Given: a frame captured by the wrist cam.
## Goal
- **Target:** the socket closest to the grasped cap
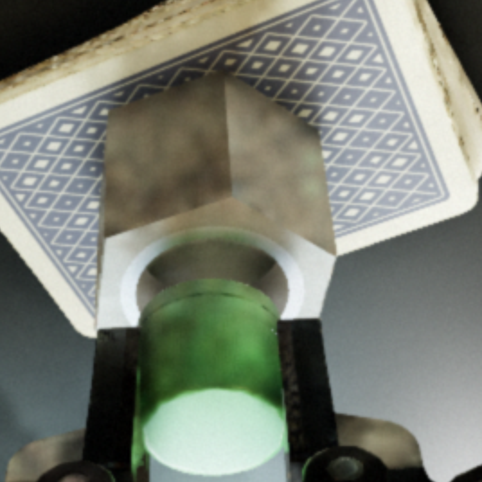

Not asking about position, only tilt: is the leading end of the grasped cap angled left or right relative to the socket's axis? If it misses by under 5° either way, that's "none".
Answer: none
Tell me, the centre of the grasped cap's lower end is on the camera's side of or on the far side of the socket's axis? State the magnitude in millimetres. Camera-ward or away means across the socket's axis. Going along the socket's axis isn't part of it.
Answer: far side, 2.4 mm
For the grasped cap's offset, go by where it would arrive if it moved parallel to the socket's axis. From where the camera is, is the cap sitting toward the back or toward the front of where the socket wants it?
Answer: back
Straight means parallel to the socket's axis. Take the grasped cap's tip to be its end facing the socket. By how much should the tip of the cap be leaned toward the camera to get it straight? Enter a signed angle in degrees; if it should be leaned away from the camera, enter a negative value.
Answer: -2°
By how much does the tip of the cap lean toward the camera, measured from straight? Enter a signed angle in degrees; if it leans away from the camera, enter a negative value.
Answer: 2°
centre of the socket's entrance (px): (212, 295)
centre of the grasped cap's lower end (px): (209, 328)
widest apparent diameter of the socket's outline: 154 px
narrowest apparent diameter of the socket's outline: 109 px
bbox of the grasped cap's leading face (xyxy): [136, 277, 282, 375]
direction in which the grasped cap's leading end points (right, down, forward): [-0.02, -0.76, 0.65]
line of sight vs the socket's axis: 45°
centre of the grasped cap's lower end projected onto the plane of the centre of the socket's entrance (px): (208, 305)
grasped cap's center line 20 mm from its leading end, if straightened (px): (213, 418)
